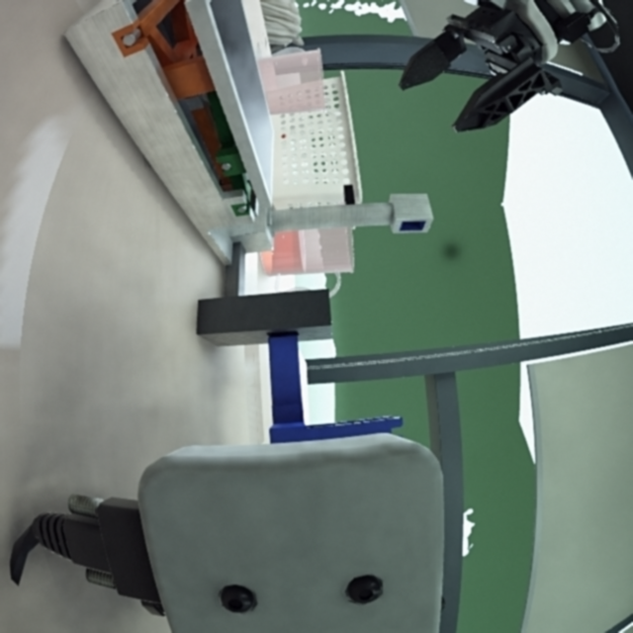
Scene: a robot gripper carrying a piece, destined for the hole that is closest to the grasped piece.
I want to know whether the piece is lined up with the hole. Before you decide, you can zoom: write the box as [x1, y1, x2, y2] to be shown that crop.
[220, 280, 370, 430]
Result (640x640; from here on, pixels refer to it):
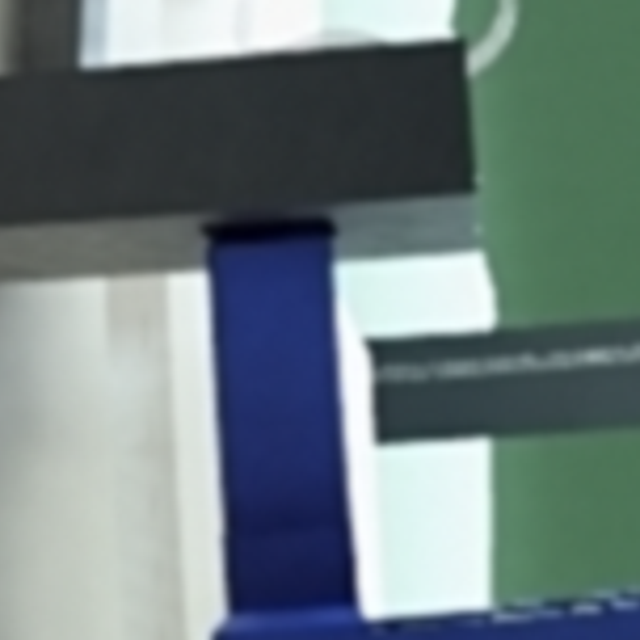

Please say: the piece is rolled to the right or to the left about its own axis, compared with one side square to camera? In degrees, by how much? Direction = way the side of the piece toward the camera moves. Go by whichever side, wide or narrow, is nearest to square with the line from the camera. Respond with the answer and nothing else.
Left, 1°

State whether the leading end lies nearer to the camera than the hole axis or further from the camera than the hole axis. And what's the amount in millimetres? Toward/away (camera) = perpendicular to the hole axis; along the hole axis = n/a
Hard to tell from this view: probably between 8.0 mm nearer and 4.0 mm further. A closer look or another angle would help.

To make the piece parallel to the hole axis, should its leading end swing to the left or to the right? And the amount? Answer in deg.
Right, 1°

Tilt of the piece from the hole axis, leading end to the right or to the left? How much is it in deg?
Left, 1°
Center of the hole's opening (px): (269, 231)
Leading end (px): (270, 244)
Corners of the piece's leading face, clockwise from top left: (205, 239), (332, 232), (331, 249), (211, 256)
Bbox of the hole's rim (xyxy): [195, 216, 340, 246]
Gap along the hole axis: 1.9 mm
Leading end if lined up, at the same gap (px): (270, 244)
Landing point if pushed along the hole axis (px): (269, 231)
